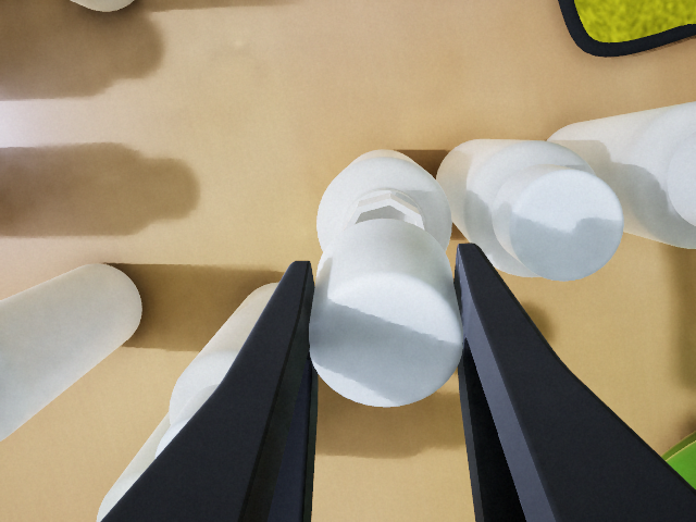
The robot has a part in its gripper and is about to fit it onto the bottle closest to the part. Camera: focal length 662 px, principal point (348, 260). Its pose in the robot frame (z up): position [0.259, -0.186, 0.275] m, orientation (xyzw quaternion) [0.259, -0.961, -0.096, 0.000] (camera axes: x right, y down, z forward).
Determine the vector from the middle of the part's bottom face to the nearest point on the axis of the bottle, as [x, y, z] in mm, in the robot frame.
[1.2, -2.7, 0.0]
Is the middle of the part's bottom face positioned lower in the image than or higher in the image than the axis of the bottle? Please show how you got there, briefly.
Leading end at (383, 280), bottle at (384, 242)
Gap along the axis ≈ 25.5 mm
Pushed straight on, it lands at (383, 255)
Its miss has a component of 13.0 px down in the image
Scale that way ≈ 4.39 px/mm
Offset = 13.0 / 4.39 = 3.0 mm
=> lower
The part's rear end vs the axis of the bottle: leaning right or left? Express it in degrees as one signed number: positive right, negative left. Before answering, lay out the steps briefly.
Leading end at (383, 280)
20 mm back along its center line: (385, 337)
If it were straight, that would be at (384, 307)
The difference has a component of 1.2 px right
At about 6.32 px/mm, that's 1.2 / 6.32 = 0.2 mm
Its rear end leans asin(0.2 / 20) = 1° that way, so its leading end points left
=> 1
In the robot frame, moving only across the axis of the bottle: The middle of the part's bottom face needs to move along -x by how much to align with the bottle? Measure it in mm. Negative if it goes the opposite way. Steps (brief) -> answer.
Move right ≈ 0.3 mm, along [-0.87, -0.50, 0.00]
Move down in the image ≈ -3.0 mm, along [-0.50, 0.87, 0.00]
x: 0.3 × -0.87 + -3.0 × -0.5 = 1.2 mm
=> -1.2
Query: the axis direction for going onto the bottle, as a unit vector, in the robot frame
[0.00, 0.00, -1.00]
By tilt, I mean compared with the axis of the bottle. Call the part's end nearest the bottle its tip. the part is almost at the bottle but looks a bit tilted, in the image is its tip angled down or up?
its tip is angled up.
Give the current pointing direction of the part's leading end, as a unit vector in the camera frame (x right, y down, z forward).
[0.04, -0.43, 0.90]
